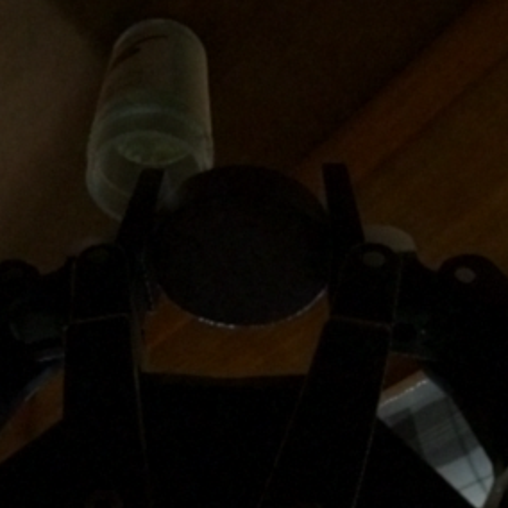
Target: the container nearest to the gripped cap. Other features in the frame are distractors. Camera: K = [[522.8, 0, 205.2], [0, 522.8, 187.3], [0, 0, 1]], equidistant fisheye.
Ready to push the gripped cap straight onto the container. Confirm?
Not yet. Tilt the gripped cap's tail end 8° right and 4° away from the camera, pivoting on its leading end. Shift the gripped cap 2.59 cm left and 0.82 cm away from the camera. Then push it straight on.
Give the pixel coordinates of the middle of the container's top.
[147, 182]
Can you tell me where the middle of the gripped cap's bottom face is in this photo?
[242, 236]
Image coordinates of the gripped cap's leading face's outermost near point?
[247, 163]
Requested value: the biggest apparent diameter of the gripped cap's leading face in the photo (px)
173 px
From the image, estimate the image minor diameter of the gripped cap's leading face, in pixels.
131 px
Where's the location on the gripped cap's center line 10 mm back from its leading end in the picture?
[241, 264]
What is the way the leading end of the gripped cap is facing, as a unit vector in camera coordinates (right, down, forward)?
[0.09, -0.58, 0.81]
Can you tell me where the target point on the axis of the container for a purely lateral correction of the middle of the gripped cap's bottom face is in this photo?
[142, 261]
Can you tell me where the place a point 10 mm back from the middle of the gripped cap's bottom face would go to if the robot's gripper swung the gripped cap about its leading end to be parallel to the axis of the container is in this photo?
[246, 266]
